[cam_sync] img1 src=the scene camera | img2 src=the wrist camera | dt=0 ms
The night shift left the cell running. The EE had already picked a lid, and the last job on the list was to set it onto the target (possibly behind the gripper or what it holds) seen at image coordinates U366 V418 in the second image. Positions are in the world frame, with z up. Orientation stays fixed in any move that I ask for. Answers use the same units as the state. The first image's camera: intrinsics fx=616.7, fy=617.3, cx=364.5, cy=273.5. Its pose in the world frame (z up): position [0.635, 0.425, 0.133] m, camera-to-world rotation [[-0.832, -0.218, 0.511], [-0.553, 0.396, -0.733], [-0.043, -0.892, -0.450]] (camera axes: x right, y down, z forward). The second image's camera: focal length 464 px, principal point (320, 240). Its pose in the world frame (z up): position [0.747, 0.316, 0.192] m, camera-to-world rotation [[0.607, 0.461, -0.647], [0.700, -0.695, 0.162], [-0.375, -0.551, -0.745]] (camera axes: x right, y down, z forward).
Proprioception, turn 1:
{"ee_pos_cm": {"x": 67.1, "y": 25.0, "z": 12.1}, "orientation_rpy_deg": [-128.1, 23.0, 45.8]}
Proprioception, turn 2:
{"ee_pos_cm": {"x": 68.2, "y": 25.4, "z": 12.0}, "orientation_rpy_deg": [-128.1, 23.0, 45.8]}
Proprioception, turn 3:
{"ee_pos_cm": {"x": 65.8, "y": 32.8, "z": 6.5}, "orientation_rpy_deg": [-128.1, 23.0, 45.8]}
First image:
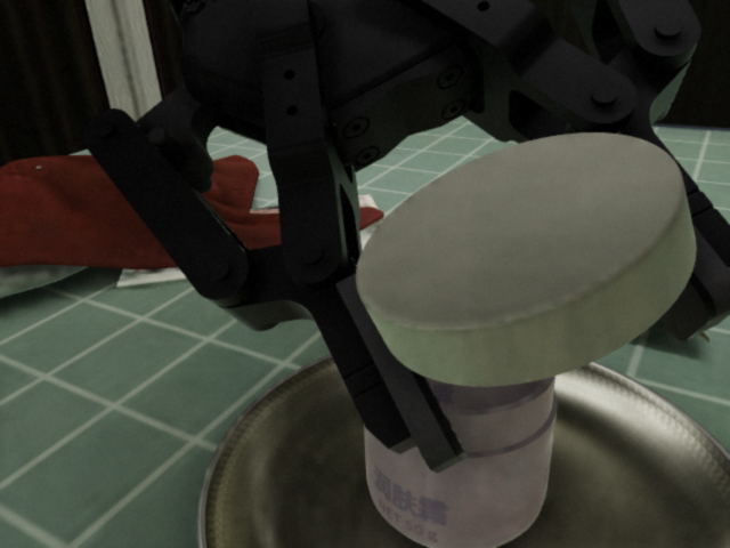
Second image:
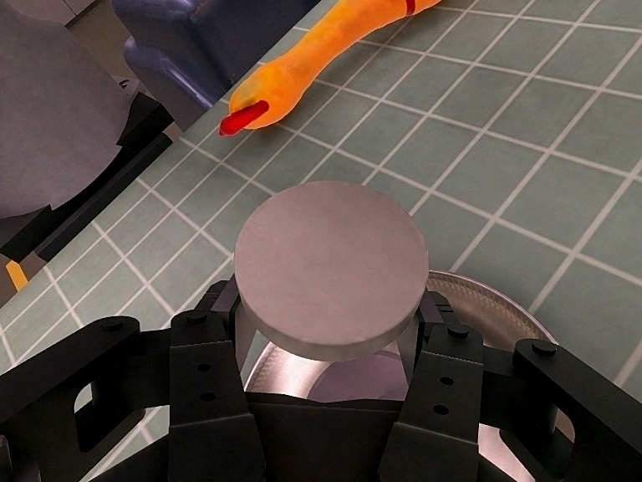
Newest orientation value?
[-128.1, 23.0, 45.8]
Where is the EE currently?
{"x": 65.8, "y": 32.8, "z": 6.5}
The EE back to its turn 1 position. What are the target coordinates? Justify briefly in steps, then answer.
Now at {"x": 65.8, "y": 32.8, "z": 6.5}
Move by {"x": 1.3, "y": -7.8, "z": 5.6}
x: 65.8 + 1.3 = 67.1
y: 32.8 - 7.8 = 25.0
z: 6.5 + 5.6 = 12.1
Answer: {"x": 67.1, "y": 25.0, "z": 12.1}
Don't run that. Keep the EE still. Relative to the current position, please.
{"x": 0.0, "y": 0.0, "z": 0.0}
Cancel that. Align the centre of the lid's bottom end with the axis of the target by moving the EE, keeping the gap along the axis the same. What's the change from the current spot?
{"x": 2.2, "y": -2.2, "z": 0.0}
